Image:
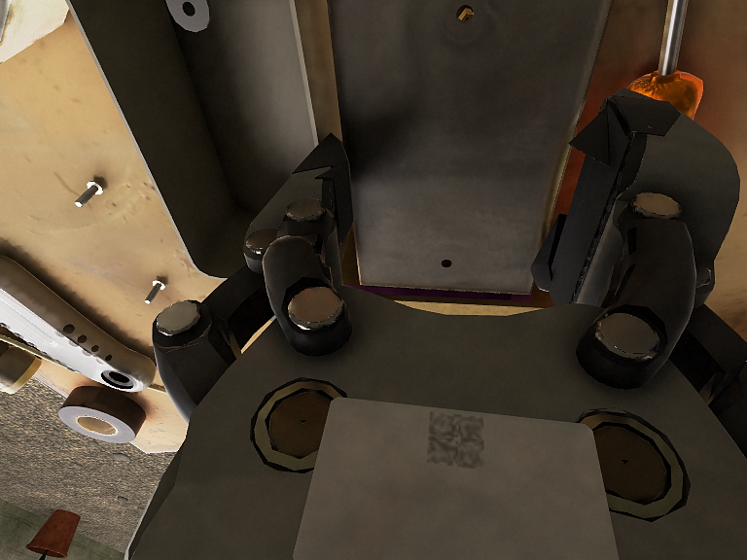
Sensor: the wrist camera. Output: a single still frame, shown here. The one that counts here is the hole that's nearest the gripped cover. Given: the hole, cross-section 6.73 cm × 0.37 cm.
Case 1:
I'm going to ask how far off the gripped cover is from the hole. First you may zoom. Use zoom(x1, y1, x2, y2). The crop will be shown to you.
zoom(270, 0, 700, 430)
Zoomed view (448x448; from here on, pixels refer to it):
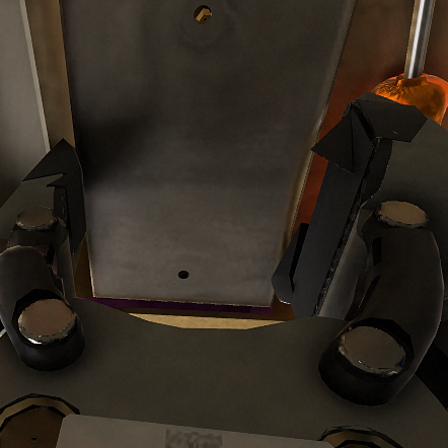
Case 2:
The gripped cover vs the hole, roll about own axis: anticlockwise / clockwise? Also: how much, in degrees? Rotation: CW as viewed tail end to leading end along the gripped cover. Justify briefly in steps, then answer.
Across its leading end, its midline runs from (93, 295) to (271, 306)
Matched to the hole, that would run from (93, 296) to (271, 306)
So it's rolled about 0°
Final answer: 0 degrees
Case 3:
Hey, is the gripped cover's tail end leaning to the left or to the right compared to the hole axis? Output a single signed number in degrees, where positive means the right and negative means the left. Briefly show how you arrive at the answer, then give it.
Leading end at (180, 301)
50 mm back along its center line: (190, 185)
If it were straight, that would be at (187, 184)
The difference has a component of 2.4 px to the right
At about 3.39 px/mm, that's 2.4 / 3.39 = 0.7 mm
Its tail end leans asin(0.7 / 50) = 1° that way, so its leading end points to the left
Final answer: 1
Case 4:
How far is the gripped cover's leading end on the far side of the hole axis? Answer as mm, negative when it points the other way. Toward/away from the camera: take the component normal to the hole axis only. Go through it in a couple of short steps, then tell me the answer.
Leading end at (180, 301), hole at (159, 305)
Gap along the axis ≈ 1.1 mm
Pushed straight in, it lands at (180, 303)
Its miss has a component of 2.9 px further from the camera
Scale that way ≈ 1.92 px/mm
Offset = 2.9 / 1.92 = 1.5 mm
Final answer: 1.5
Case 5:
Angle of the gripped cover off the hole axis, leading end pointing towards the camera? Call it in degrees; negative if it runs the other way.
-1
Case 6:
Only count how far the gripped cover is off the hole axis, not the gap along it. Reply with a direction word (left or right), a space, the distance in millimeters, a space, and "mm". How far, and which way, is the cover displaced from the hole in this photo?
right 7.7 mm
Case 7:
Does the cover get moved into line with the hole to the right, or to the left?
left
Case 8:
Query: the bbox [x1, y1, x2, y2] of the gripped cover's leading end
[93, 293, 271, 309]
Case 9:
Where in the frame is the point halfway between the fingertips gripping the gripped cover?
(189, 170)
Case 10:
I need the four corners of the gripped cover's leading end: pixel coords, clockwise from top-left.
(94, 293), (270, 304), (271, 309), (93, 298)
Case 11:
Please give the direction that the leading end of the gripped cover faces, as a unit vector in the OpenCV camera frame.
[0.05, 0.70, 0.71]
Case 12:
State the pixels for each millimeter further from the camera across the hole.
1.9
